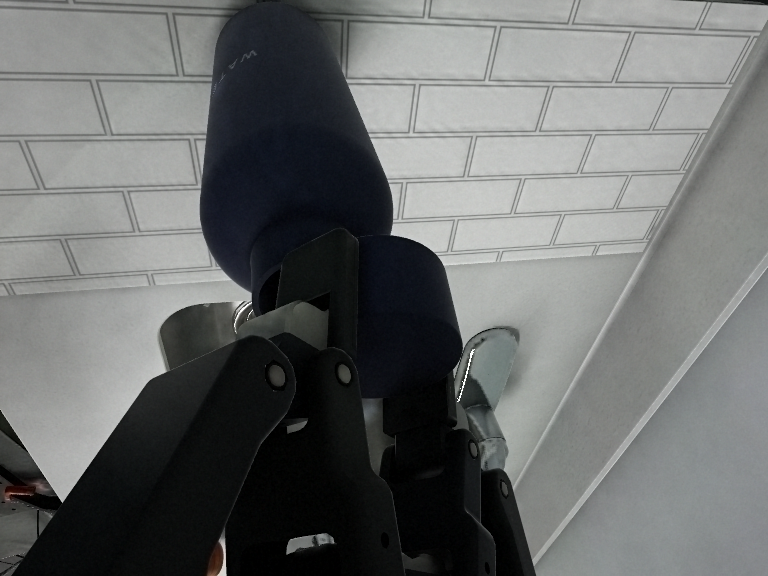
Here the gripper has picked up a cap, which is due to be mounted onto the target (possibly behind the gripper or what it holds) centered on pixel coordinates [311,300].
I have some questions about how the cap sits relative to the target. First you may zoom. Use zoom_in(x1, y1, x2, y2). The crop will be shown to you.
zoom_in(140, 50, 530, 440)
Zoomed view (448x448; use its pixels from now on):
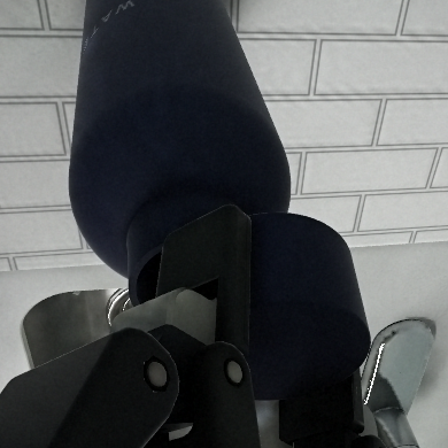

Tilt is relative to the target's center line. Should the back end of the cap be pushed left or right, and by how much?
Right, 6.5°

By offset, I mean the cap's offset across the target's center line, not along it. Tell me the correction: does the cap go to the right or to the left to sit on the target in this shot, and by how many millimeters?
To the left, 20 millimeters

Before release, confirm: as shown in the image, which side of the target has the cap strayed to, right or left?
Right

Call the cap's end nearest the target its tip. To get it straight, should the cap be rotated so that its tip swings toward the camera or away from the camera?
Away from the camera

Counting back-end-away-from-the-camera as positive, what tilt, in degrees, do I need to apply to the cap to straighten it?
-6.9 degrees

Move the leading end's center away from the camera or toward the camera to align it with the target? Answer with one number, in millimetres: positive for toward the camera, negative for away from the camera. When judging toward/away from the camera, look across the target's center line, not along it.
-8

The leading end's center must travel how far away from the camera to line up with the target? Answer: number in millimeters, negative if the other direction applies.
8

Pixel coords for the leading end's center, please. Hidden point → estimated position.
(269, 270)

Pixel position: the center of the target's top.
(197, 287)

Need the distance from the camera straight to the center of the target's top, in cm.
16.1 cm

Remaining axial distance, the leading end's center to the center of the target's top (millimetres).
8 mm

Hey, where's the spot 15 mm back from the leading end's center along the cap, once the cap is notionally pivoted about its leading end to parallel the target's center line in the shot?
(281, 311)

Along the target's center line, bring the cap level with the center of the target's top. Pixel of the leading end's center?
(263, 250)
